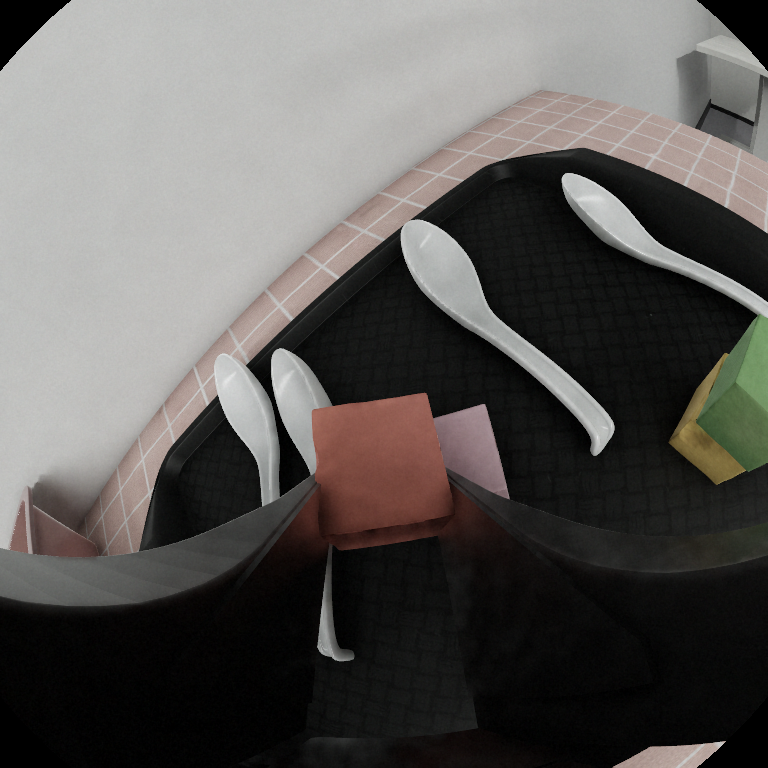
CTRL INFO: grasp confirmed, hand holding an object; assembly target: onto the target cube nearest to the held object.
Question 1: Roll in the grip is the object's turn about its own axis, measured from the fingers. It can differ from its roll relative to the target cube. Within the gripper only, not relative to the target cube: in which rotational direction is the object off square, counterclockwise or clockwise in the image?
Counterclockwise

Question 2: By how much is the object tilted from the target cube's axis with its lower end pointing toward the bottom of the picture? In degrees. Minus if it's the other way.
5.5

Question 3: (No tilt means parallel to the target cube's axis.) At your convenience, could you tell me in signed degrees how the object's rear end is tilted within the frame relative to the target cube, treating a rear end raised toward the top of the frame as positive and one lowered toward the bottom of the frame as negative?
+5.5°

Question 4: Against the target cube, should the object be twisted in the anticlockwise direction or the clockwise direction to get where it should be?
clockwise

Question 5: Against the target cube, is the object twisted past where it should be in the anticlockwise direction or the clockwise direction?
anticlockwise

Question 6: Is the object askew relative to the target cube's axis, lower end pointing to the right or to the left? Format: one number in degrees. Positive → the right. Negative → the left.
-19.9

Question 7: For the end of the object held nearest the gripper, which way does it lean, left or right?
right

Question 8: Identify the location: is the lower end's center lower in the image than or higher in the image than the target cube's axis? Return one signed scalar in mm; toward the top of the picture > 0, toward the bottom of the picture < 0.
-12

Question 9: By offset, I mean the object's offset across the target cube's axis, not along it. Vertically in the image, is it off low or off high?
Low
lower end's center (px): [381, 492]
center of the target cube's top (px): [449, 456]
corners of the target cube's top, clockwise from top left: [397, 426], [484, 401], [507, 490], [410, 513]
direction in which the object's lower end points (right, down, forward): [0.03, 0.56, 0.83]
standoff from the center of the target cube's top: 9 mm
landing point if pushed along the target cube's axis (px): [391, 496]
